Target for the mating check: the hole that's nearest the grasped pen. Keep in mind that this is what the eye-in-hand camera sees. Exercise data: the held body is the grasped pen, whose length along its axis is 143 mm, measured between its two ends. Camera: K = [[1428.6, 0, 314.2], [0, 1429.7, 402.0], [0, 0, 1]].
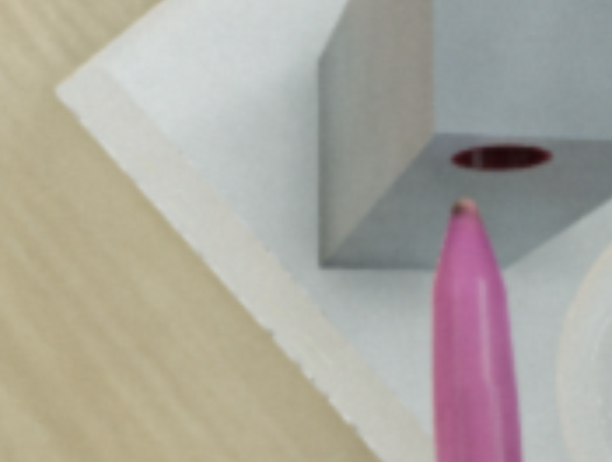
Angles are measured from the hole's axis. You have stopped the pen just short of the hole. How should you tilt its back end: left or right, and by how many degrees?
Left, 2.2°
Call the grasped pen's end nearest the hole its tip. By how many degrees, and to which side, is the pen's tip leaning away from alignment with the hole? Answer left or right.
2.2 degrees, left
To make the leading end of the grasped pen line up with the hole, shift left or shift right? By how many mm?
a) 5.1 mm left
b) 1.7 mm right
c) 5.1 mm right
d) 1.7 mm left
c
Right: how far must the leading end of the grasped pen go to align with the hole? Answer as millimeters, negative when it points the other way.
+5.1
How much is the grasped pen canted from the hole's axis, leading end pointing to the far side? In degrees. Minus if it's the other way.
+14.7
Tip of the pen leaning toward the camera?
No
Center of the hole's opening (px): [501, 158]
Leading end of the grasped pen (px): [463, 201]
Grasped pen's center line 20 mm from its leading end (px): [471, 337]
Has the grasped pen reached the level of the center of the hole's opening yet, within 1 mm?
No
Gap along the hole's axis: 5.7 mm
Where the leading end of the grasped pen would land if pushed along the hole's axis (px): [463, 160]
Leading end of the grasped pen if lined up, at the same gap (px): [502, 199]
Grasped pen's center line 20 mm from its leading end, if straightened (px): [466, 348]
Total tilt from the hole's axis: 14.8 degrees
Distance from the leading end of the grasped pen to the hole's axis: 5.1 mm
